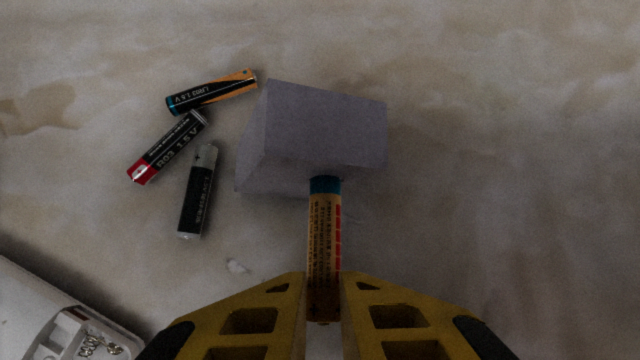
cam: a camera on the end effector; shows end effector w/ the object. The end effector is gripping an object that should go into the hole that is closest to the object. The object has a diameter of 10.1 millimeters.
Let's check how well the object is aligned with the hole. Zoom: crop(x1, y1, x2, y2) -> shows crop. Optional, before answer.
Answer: crop(260, 130, 440, 310)
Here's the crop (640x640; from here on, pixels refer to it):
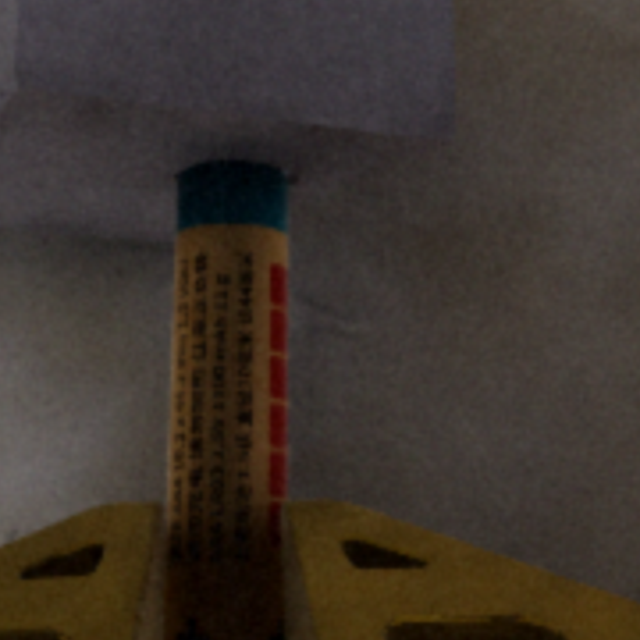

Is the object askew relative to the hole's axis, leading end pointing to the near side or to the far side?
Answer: Far side

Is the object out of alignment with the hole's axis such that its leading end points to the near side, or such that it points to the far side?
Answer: Far side

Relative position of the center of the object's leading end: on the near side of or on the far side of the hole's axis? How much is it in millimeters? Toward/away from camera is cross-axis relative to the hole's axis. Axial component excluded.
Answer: Near side, 7 mm

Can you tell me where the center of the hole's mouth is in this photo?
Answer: x=236, y=178

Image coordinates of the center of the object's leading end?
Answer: x=233, y=171

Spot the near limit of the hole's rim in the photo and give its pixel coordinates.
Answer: x=237, y=164

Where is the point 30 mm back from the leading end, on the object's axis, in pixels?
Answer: x=227, y=516

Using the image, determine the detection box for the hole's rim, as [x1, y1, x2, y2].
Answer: [174, 164, 299, 191]

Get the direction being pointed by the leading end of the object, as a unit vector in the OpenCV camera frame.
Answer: [0.02, -0.95, 0.30]

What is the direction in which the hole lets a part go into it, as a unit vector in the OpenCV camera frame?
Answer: [0.02, -0.98, 0.22]

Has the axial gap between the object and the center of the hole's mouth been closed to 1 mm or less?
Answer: Yes

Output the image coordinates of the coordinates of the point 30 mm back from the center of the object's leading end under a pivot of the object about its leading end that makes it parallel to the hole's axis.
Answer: x=227, y=515

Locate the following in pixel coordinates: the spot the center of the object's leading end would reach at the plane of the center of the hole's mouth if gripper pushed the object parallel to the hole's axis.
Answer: x=233, y=162
